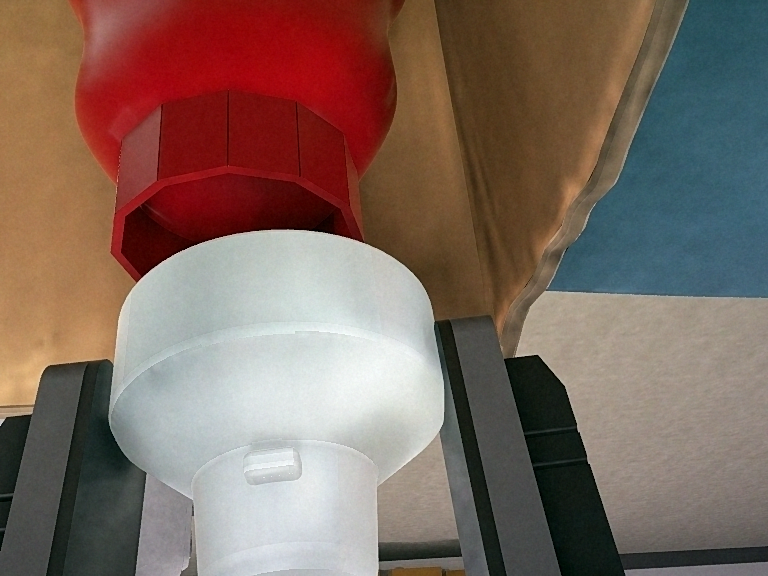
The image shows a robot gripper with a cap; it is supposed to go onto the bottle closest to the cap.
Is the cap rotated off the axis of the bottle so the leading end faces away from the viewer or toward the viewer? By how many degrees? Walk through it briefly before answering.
If it were straight, the cap would be seen about 61° from end-on
It's seen about 54° from end-on
Its rear end leans 61 - 54 = 7° toward the viewer, so its leading end points away from the viewer
So: 7 degrees away
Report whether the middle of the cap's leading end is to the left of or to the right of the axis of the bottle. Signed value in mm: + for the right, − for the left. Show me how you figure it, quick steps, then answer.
Leading end at (279, 331), bottle at (239, 247)
Gap along the axis ≈ 14.0 mm
Pushed straight on, it lands at (276, 246)
Its miss has a component of 37.5 px to the right
Scale that way ≈ 7.06 px/mm
Offset = 37.5 / 7.06 = 5.3 mm
So: 5.3
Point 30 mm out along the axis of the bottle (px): (239, 446)
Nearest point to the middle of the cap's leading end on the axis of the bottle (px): (239, 333)
